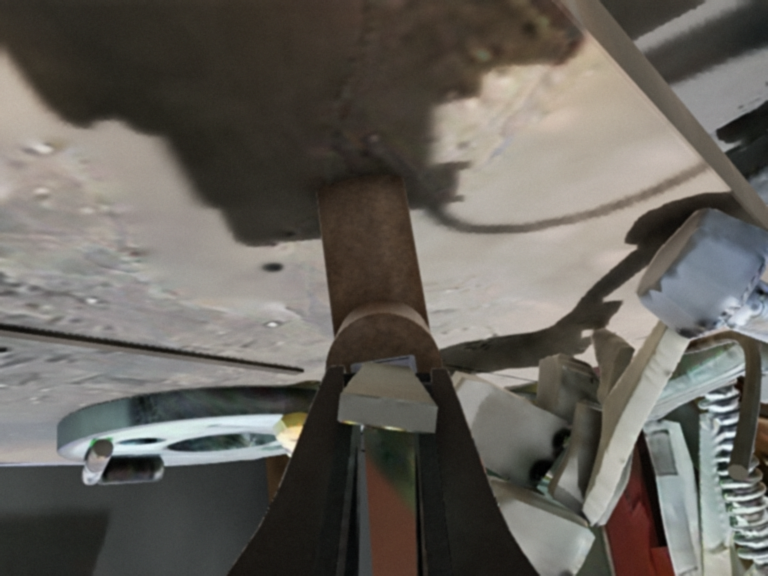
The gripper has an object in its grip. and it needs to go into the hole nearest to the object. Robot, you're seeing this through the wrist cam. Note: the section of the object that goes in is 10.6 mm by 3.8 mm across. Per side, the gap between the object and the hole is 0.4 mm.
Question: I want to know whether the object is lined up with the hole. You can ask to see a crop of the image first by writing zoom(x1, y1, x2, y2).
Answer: zoom(320, 330, 460, 470)
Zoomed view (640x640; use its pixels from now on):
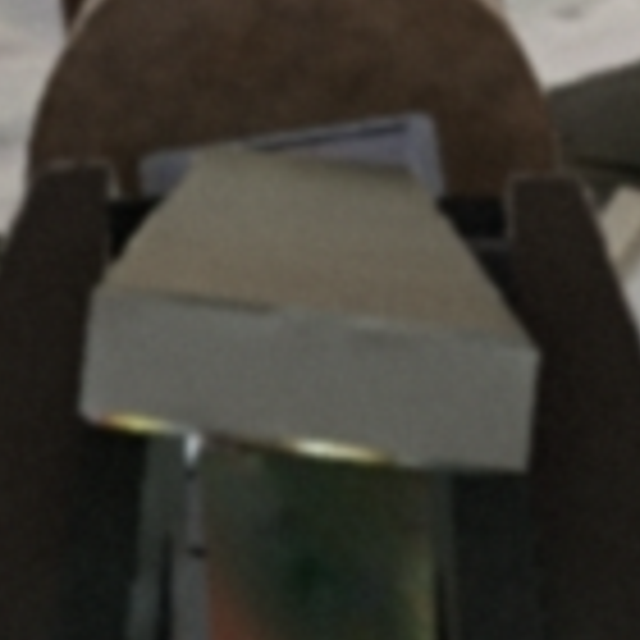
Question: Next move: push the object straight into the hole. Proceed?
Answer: Not yet. Tilt the object's back end 6 degrees toward the bottom of the picture, pivoting on its leading end. Turn it 15 degrees anticlockwise, as seen from its back end. Then push it straight in.
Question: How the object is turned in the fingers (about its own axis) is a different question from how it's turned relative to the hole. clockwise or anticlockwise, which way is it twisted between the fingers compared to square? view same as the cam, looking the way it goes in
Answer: clockwise
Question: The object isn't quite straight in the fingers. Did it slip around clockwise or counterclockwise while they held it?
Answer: It slipped around clockwise, 6 degrees.
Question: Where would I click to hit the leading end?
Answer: (303, 199)
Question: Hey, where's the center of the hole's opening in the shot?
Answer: (293, 192)
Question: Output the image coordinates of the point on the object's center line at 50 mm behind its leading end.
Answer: (304, 371)
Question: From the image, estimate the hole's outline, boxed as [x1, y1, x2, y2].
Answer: [157, 122, 429, 262]
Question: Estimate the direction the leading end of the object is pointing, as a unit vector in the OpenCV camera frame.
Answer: [0.00, 0.03, 1.00]
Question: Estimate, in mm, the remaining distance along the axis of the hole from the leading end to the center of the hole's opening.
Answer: Hard to tell when looking along the axis: about 0 to 9 mm. A look from the side would settle it.
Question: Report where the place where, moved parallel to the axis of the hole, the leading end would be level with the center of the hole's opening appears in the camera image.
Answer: (303, 185)
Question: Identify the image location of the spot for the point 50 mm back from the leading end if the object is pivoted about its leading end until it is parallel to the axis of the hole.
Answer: (311, 556)
